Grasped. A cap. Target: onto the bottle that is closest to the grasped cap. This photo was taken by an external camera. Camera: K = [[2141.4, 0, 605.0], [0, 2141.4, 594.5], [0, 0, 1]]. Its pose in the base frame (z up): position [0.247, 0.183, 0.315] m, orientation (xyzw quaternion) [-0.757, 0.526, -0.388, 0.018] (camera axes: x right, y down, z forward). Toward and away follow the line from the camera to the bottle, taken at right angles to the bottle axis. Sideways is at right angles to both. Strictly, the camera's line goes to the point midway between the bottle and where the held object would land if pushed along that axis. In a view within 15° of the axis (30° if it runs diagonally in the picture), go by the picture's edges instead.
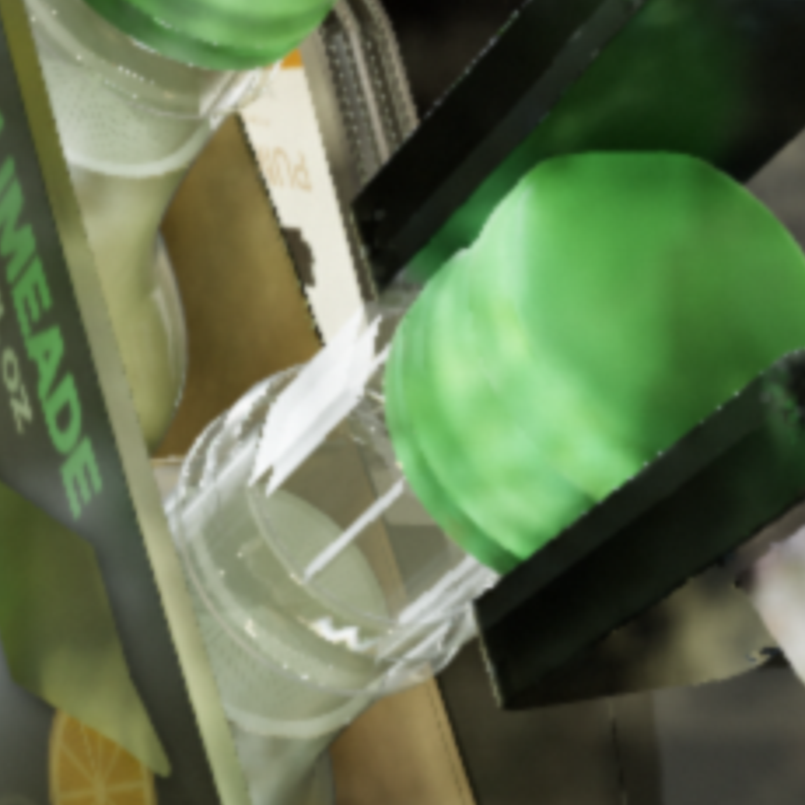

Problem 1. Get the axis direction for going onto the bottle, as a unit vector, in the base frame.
[0.00, 0.00, -1.00]
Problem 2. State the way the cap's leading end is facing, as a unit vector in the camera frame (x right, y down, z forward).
[-0.51, 0.38, 0.77]
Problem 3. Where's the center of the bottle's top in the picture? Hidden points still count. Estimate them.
(472, 407)
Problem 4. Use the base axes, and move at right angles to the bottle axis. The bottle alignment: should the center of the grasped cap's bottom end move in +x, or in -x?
+x
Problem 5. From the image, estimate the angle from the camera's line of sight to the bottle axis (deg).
46
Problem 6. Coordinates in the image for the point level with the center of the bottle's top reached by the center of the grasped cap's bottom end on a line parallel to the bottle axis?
(526, 451)
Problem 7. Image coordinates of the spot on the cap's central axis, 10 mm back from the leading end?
(623, 363)
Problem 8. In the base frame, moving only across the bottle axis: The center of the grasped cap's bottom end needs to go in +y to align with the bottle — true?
Yes
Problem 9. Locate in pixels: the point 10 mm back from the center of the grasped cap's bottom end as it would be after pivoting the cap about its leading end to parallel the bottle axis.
(633, 356)
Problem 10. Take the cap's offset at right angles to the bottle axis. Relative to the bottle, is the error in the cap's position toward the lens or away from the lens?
Away from the lens
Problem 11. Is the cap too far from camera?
Yes
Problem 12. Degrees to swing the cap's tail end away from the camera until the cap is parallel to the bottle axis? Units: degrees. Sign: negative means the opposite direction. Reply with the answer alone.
+6
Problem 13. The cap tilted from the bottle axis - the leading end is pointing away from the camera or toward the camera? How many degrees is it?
6 deg away
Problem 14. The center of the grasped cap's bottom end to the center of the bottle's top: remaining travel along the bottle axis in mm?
2.8 mm
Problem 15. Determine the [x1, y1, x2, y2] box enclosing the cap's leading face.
[381, 270, 703, 602]
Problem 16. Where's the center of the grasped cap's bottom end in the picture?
(548, 431)
